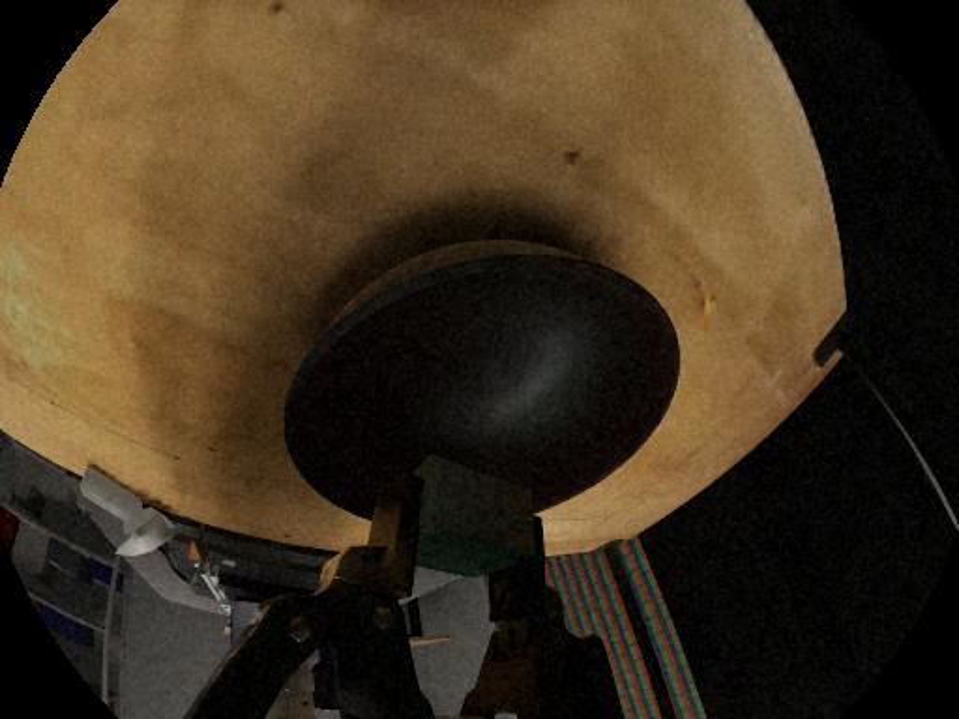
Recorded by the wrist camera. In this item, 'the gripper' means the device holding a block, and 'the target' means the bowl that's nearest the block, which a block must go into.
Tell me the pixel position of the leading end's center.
[457, 492]
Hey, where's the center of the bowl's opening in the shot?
[498, 451]
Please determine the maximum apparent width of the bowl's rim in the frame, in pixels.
392 px
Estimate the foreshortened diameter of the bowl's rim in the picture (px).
244 px
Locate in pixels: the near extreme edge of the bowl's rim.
[473, 273]
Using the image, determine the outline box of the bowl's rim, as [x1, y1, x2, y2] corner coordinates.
[291, 269, 673, 529]
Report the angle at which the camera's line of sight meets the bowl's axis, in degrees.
58 deg
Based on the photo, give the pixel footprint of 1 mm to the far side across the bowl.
1.3
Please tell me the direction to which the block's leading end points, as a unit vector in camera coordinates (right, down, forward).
[0.04, -0.65, 0.76]
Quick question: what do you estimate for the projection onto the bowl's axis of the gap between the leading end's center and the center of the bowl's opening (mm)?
18.4 mm
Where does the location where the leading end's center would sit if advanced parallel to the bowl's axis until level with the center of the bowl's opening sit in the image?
[450, 451]
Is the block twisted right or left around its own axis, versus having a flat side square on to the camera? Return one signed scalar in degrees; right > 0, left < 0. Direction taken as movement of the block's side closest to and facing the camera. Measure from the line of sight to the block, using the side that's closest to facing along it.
27
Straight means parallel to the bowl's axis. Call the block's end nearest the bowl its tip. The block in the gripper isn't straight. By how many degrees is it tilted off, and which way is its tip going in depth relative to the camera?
2°, tip away from the camera
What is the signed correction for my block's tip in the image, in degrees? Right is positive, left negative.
-14°
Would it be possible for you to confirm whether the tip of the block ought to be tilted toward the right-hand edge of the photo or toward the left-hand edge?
It ought to be tilted toward the left-hand edge.
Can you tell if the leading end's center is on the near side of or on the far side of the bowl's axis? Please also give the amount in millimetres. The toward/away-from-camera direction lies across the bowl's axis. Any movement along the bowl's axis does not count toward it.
near side, 8.4 mm
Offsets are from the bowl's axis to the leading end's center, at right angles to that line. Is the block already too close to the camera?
Yes
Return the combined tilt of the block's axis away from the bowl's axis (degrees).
14 deg
